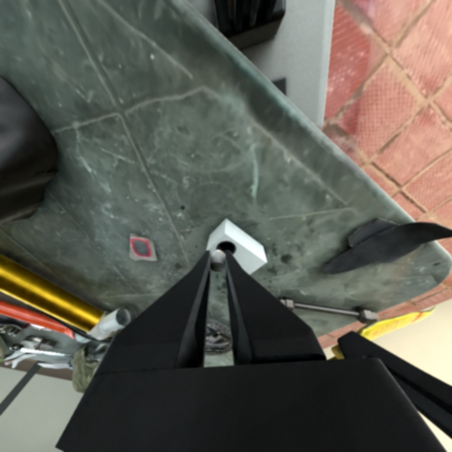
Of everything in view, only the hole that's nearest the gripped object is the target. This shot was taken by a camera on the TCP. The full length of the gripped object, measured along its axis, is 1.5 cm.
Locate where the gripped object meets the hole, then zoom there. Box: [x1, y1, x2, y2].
[170, 200, 270, 300]
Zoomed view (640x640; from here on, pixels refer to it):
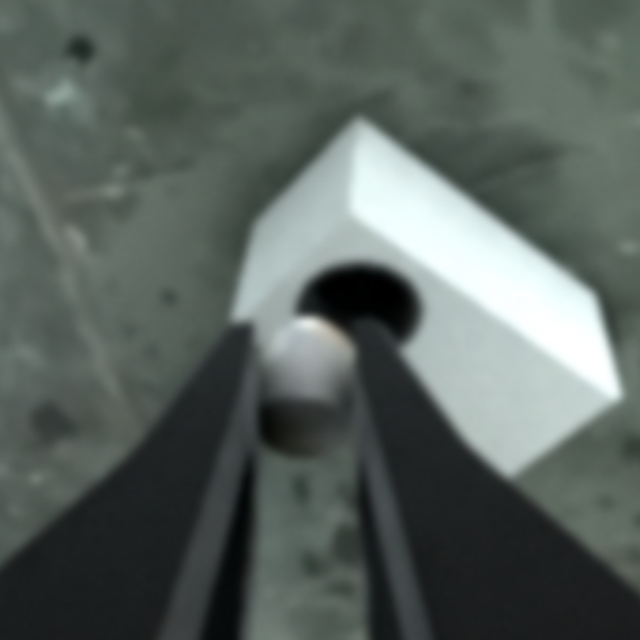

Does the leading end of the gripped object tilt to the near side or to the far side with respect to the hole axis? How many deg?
Near side, 1.1°

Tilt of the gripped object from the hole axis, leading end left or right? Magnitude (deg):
Left, 0.6°

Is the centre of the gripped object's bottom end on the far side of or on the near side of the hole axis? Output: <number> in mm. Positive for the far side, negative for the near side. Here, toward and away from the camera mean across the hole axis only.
-8.3

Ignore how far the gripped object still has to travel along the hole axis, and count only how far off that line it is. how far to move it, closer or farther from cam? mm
farther, 8.3 mm

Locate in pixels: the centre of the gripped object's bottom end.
(309, 340)

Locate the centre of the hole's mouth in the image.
(359, 312)

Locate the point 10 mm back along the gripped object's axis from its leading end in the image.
(302, 397)

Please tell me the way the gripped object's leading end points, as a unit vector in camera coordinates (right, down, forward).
[0.04, -0.54, 0.84]

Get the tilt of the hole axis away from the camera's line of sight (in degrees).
40.3°

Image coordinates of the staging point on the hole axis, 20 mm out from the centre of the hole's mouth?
(352, 410)

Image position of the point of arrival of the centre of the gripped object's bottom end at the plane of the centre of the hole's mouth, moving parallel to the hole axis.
(319, 264)

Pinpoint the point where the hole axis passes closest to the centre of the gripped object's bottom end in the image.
(353, 391)

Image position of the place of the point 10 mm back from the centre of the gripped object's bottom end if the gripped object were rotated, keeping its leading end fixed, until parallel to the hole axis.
(301, 396)
